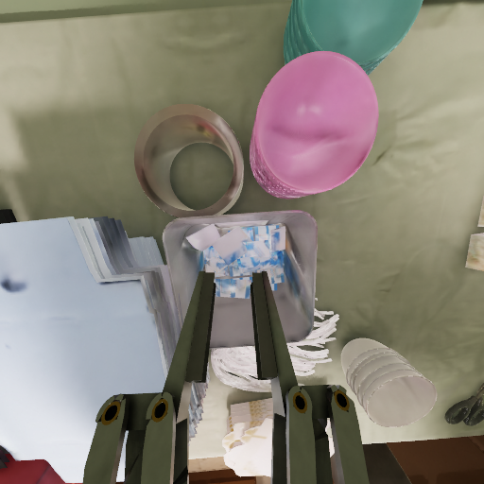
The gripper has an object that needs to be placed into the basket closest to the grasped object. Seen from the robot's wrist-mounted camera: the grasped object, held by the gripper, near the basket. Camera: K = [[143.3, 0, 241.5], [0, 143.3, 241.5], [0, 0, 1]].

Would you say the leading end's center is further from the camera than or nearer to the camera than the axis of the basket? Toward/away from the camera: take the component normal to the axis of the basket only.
Nearer
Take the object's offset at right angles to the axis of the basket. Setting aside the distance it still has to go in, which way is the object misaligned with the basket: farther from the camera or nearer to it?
Nearer
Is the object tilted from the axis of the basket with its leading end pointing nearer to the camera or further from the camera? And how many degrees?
Nearer, 16°
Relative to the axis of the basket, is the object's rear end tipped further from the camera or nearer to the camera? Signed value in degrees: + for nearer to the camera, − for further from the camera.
-16
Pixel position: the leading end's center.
[233, 287]
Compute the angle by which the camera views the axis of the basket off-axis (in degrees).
30°
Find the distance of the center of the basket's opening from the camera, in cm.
14.0 cm
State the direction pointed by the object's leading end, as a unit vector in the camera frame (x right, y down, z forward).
[0.01, -0.47, 0.88]
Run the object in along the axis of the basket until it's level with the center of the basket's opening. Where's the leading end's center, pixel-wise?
[233, 284]
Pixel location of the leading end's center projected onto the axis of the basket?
[244, 289]
